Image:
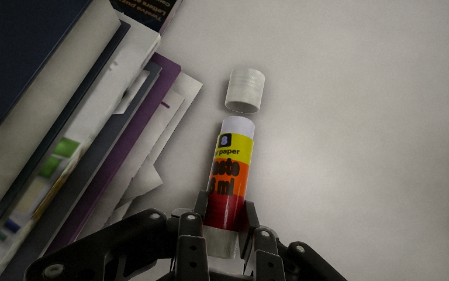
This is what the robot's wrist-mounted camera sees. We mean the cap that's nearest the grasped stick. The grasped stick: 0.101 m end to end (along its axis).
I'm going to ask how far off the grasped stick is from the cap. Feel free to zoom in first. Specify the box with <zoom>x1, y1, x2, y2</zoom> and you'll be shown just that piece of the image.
<zoom>110, 90, 300, 280</zoom>
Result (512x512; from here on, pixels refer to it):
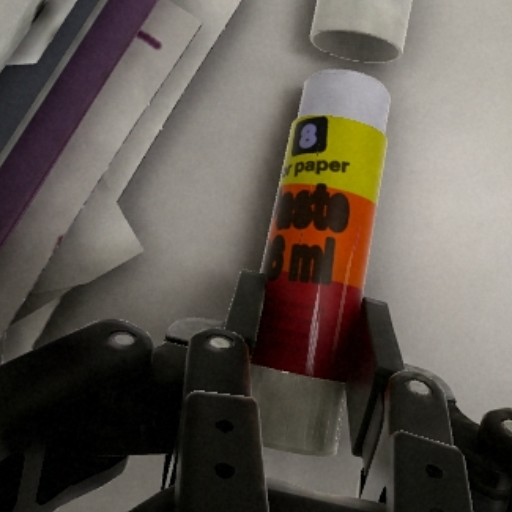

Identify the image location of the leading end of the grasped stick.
x=348, y=85

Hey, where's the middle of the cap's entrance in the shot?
x=355, y=47

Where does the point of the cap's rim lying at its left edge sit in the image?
x=312, y=39

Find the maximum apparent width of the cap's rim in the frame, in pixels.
88 px

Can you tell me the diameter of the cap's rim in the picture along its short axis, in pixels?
28 px

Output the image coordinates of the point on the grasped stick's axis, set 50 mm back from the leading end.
x=318, y=245

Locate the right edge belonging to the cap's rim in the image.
x=399, y=55

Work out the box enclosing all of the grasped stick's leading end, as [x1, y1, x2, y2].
[309, 67, 387, 101]

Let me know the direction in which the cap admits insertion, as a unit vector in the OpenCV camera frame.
[0.19, -0.97, 0.17]

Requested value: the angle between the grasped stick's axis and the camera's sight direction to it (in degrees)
67°

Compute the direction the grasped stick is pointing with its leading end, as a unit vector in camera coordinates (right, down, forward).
[0.19, -0.93, 0.31]

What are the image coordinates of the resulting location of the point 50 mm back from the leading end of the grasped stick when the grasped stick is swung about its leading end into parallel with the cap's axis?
x=317, y=247

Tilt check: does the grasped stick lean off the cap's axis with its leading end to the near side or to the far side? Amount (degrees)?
Far side, 9°
